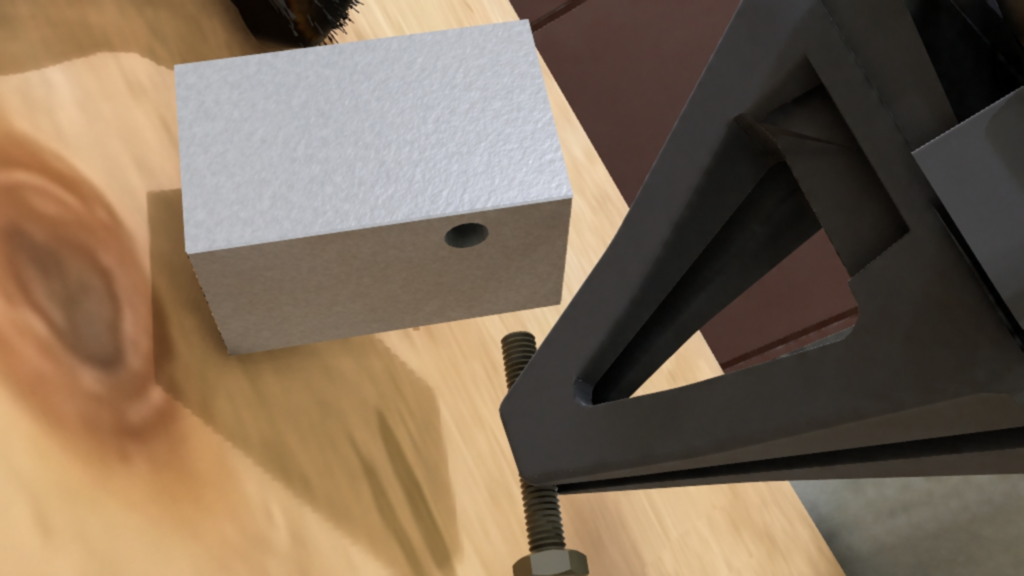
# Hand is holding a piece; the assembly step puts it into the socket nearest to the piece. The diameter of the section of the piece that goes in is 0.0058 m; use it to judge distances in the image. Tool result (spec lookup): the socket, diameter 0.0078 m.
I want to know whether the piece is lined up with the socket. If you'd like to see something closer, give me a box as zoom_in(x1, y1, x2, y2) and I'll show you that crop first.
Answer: zoom_in(410, 210, 690, 490)
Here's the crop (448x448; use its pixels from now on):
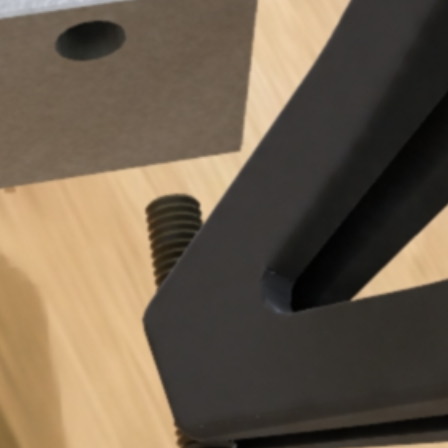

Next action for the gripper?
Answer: Tilt the piece's tail end 4° to the right and 3° toward the viewer, pivoting on its leading end. Shift the piece 0.5 cm to the left. Then slide it straight in.

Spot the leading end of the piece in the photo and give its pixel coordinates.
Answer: (172, 204)

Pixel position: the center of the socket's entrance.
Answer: (90, 41)

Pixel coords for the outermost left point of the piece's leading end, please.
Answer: (144, 208)

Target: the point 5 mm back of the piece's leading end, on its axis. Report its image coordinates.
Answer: (178, 248)

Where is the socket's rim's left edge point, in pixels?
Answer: (54, 48)

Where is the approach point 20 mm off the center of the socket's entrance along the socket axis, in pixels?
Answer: (122, 200)

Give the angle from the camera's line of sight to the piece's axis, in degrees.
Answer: 66

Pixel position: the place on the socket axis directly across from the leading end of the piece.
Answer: (124, 212)

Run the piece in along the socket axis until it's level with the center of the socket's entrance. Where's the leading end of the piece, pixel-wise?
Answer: (135, 33)
